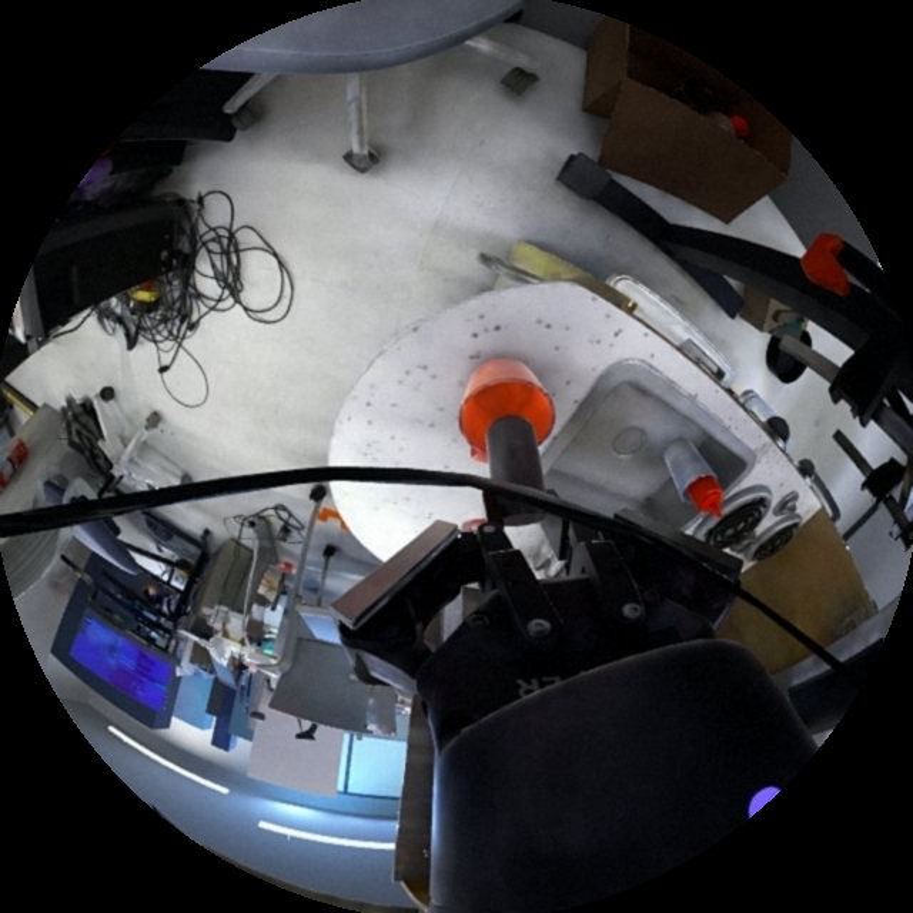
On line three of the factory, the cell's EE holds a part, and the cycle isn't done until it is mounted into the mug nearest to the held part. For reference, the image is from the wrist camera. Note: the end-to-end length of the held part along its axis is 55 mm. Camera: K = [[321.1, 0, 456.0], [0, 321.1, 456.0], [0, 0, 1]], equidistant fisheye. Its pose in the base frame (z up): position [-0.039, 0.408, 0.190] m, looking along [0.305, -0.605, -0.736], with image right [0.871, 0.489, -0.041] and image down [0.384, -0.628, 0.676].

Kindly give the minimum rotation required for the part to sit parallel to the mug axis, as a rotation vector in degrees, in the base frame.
[-15, -14, 0]

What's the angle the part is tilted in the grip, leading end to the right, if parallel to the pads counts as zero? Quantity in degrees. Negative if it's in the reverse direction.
-1

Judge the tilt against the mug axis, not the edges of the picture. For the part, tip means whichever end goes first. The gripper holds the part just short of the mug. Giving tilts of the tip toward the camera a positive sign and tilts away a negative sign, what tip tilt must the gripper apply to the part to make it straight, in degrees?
-21°

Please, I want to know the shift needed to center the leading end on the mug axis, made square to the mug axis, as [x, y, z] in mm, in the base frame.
[-0.6, -0.2, 0.0]

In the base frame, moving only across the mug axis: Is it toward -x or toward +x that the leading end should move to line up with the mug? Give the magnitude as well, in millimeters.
0.6 mm -x

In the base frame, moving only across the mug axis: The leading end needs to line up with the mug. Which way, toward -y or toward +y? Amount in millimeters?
0.2 mm -y

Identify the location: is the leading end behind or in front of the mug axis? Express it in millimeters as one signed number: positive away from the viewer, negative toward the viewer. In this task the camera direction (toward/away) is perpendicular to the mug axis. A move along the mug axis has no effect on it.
0.3

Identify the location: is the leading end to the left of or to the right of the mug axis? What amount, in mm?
0.6 mm right

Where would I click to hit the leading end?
(509, 426)

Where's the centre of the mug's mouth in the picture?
(507, 421)

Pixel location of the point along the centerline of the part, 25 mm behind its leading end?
(515, 466)

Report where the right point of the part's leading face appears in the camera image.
(530, 423)

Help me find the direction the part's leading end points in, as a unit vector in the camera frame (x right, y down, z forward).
[-0.05, -0.89, 0.46]

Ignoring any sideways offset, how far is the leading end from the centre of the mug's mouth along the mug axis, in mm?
4.6 mm

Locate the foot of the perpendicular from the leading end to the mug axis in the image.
(508, 426)
